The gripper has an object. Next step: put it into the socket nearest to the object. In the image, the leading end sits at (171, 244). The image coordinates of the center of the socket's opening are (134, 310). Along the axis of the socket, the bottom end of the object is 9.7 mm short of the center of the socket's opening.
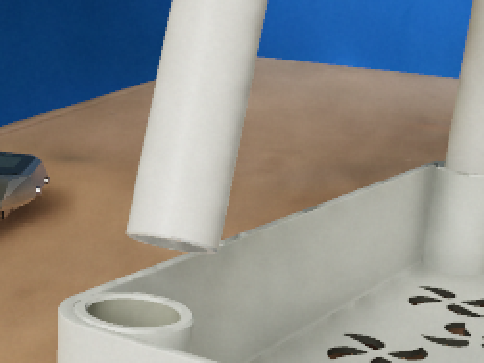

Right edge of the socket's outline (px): (180, 314)
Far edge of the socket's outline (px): (136, 296)
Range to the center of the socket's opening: 14.6 cm
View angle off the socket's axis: 71 degrees
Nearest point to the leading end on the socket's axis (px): (139, 240)
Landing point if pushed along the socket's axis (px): (165, 315)
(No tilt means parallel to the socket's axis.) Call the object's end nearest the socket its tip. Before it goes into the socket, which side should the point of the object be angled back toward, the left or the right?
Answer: It should be angled back toward the right.
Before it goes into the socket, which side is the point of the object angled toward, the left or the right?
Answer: It's angled toward the left.
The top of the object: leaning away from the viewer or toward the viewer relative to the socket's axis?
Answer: Away
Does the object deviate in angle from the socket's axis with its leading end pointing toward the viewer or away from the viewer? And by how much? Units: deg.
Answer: 21 degrees toward
